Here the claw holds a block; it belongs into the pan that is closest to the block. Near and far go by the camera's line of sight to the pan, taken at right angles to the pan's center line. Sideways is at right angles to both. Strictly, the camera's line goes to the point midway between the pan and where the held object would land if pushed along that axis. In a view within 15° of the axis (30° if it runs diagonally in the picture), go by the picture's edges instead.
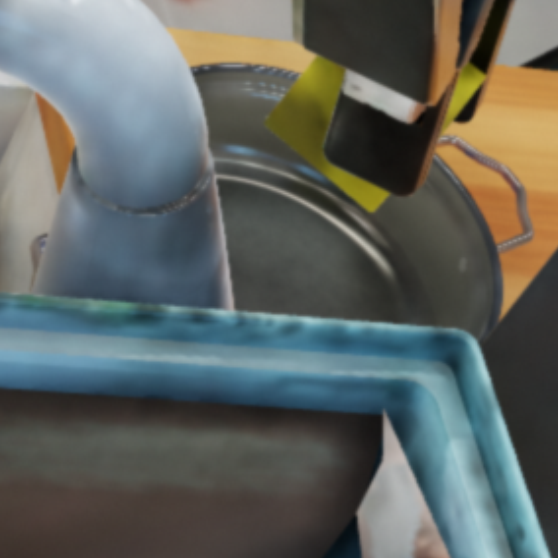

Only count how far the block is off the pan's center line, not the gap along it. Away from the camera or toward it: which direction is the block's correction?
Away from the camera.

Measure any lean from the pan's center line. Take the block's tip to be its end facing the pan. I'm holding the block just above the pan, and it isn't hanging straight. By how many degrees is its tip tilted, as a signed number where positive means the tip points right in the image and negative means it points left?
-7°

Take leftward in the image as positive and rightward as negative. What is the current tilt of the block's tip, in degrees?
7°

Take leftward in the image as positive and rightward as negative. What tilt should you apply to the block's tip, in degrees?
-7°

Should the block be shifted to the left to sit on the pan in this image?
No

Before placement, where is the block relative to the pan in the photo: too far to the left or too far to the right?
It's too far to the left.

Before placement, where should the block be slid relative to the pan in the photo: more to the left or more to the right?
It should be slid more to the right.
